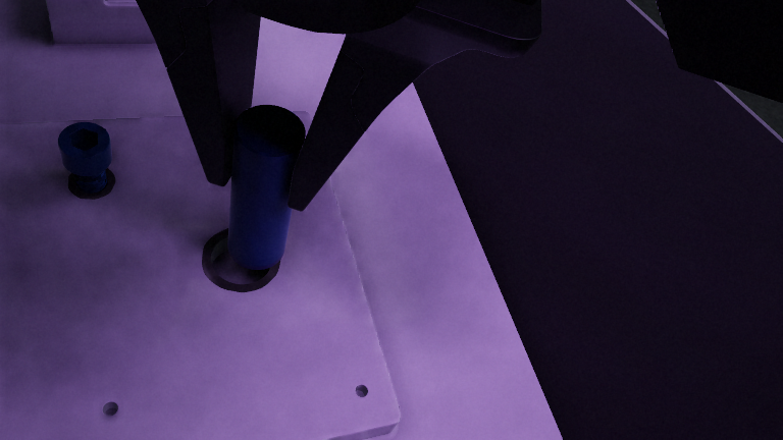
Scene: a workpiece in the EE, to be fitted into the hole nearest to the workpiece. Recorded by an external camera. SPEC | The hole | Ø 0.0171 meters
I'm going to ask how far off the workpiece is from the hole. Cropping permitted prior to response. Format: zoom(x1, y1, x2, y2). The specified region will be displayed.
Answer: zoom(150, 100, 370, 320)
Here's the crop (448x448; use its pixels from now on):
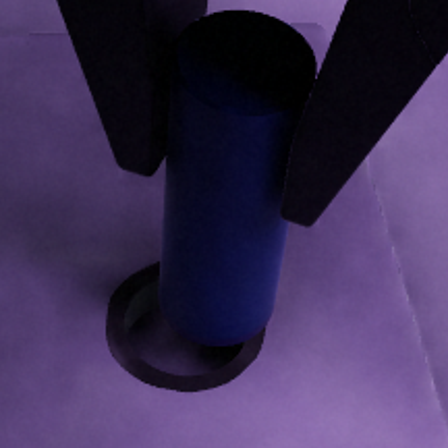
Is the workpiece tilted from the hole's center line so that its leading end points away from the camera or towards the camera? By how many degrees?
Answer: 0°
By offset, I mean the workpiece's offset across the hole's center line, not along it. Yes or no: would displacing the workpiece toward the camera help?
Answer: Yes
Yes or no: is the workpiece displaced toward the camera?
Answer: No
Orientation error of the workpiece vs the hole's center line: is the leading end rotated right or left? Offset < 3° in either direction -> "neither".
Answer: neither
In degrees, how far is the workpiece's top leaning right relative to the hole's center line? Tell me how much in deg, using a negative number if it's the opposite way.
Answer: -1
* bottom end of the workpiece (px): [217, 299]
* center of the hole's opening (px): [187, 322]
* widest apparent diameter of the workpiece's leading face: 117 px
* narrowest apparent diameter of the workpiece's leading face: 95 px
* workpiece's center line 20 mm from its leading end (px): [226, 214]
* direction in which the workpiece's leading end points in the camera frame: [-0.22, 0.58, 0.79]
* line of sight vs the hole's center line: 32°
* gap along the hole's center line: 2.4 mm
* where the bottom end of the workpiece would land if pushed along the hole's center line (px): [215, 308]
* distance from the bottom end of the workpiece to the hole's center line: 4.6 mm
